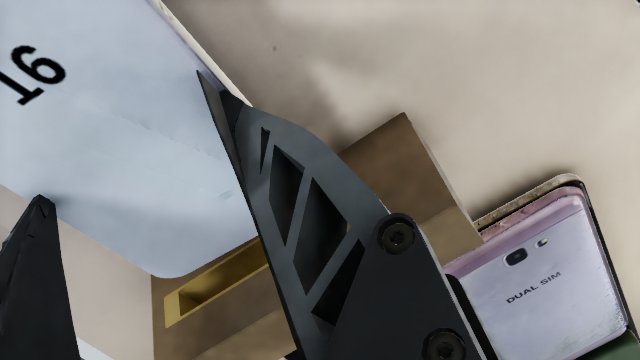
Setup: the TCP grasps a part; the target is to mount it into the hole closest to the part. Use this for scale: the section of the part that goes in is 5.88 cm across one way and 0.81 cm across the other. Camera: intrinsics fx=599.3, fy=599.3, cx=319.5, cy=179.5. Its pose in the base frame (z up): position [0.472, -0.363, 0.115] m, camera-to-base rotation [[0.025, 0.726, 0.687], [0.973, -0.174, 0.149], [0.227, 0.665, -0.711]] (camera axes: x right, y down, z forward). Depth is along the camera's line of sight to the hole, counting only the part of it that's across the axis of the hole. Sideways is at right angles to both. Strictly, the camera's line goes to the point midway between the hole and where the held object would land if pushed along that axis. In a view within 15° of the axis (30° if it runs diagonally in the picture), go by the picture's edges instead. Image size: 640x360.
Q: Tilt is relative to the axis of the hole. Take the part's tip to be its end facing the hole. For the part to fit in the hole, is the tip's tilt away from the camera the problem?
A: Yes

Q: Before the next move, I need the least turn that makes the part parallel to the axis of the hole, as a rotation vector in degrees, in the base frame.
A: [3, -5, 4]

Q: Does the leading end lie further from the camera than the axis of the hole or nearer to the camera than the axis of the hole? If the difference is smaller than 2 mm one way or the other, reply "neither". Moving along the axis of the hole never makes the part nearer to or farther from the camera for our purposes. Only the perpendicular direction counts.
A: Nearer

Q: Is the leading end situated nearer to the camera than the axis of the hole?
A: Yes
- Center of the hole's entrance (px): [249, 260]
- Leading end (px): [241, 233]
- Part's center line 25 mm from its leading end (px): [195, 196]
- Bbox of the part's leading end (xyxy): [174, 186, 313, 280]
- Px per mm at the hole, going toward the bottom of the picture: 3.0
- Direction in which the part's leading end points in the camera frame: [0.44, 0.50, 0.75]
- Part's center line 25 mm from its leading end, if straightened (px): [189, 193]
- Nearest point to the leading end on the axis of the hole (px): [223, 240]
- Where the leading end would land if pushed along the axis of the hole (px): [267, 253]
